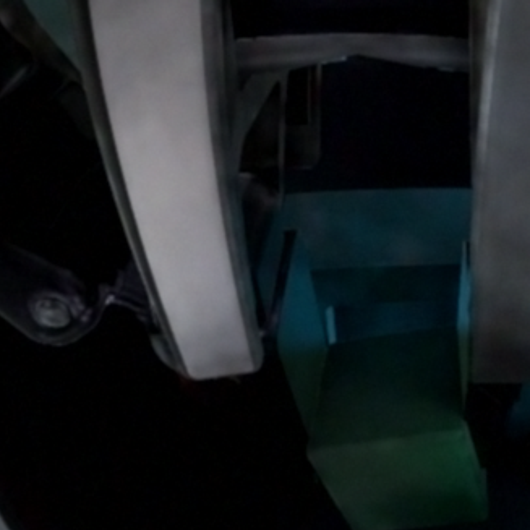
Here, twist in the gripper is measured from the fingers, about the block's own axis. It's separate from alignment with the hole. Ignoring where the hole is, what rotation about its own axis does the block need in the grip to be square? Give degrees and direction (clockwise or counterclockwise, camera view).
12° clockwise
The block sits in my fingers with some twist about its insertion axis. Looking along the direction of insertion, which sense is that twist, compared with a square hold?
Counterclockwise
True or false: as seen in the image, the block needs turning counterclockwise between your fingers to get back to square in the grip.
False
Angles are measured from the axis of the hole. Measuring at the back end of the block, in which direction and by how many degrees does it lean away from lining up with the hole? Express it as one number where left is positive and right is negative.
+7°
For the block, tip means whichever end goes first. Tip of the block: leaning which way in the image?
Right
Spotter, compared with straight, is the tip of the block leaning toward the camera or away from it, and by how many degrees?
Away from the camera, 7°
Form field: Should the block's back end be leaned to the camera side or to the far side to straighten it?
The back end should be leaned 7° to the far side.
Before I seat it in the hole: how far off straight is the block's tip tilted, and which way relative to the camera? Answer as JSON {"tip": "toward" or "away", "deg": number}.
{"tip": "away", "deg": 7}
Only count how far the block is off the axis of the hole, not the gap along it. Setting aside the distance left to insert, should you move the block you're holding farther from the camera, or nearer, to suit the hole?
Nearer
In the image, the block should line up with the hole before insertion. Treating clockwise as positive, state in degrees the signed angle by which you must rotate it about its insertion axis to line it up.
+14°
